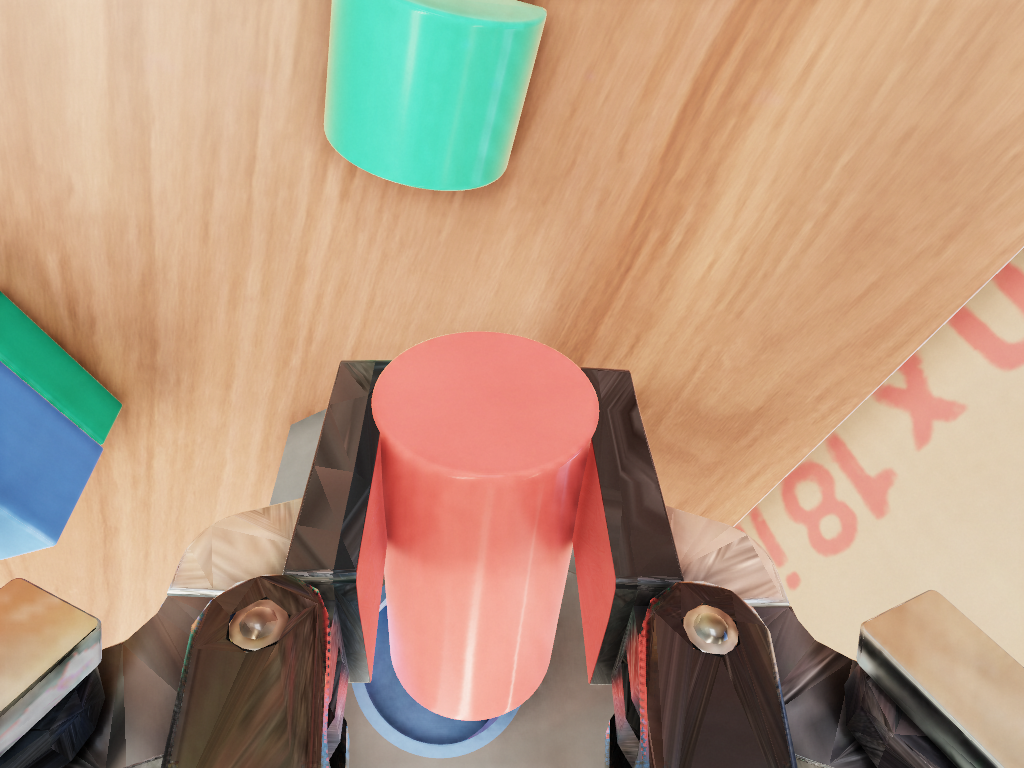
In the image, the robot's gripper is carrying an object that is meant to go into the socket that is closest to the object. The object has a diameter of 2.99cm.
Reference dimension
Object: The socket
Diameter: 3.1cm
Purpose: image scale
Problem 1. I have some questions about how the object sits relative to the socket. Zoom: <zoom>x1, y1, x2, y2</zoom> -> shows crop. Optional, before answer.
<zoom>290, 158, 900, 768</zoom>
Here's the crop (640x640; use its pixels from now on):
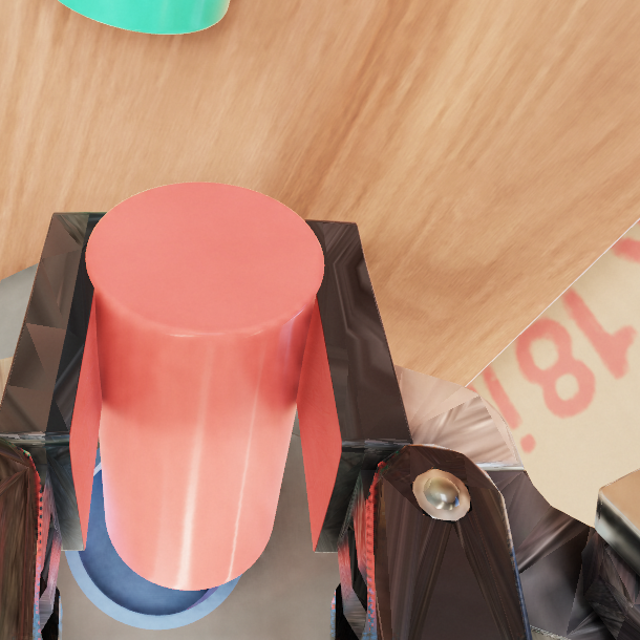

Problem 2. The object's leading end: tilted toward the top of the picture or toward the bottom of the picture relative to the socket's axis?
down

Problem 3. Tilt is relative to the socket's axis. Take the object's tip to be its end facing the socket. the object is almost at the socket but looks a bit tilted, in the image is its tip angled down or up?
its tip is angled down.

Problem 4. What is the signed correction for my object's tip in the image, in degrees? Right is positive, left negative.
-10°

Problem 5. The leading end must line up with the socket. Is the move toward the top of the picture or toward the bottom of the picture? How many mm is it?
1 mm down

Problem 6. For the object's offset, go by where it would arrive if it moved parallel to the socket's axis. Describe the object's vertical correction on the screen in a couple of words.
Move it down

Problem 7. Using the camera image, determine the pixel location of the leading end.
[190, 507]

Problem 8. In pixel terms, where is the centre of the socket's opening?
[160, 521]

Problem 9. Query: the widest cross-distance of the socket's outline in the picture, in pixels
178

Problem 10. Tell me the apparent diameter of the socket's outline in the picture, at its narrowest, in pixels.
166

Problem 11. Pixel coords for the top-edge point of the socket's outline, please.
[164, 437]

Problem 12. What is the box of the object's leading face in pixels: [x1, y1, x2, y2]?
[105, 436, 273, 592]

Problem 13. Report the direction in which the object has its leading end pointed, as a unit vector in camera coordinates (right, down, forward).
[-0.07, 0.77, 0.63]

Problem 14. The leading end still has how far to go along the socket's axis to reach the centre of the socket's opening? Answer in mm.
Hard to tell when looking along the axis: probably 0 to 13 mm. A look from the side would settle it.

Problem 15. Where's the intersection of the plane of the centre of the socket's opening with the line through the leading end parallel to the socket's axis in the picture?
[182, 515]

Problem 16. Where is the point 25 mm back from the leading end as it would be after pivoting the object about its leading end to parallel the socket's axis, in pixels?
[225, 475]
